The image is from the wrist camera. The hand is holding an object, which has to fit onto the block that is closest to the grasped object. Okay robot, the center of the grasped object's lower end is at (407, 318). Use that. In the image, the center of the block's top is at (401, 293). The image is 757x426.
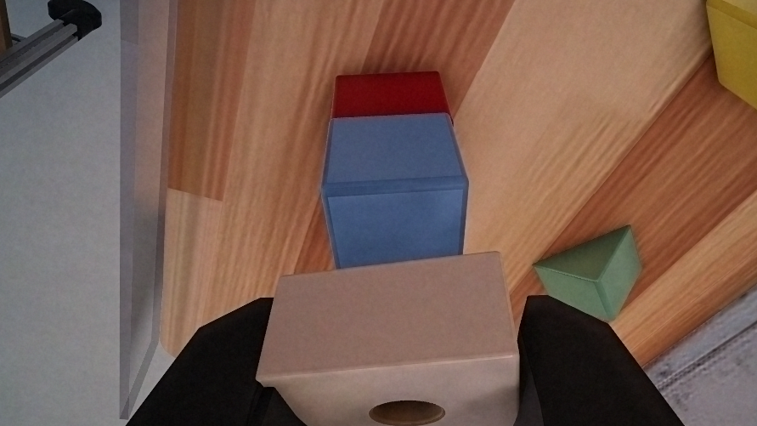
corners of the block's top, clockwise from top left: (318, 189), (471, 180), (454, 362), (353, 369)
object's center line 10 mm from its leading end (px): (407, 383)
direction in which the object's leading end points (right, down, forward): [-0.02, -0.77, 0.63]
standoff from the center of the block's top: 24 mm
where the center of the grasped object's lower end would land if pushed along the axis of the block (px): (398, 217)
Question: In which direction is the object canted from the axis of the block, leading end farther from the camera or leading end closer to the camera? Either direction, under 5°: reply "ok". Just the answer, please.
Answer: closer
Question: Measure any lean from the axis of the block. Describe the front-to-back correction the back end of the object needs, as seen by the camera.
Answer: Leaning toward the camera
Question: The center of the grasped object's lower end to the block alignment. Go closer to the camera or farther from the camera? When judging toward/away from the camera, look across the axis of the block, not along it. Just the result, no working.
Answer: farther
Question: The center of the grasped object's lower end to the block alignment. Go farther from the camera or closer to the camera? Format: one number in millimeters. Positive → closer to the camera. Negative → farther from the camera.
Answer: -22
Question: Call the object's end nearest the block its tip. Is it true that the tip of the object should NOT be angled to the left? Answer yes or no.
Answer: no
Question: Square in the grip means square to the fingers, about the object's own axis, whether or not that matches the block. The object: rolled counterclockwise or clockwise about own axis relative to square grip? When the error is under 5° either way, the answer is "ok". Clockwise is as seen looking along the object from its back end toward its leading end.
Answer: counterclockwise
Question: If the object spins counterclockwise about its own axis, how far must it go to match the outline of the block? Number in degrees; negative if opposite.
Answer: -10
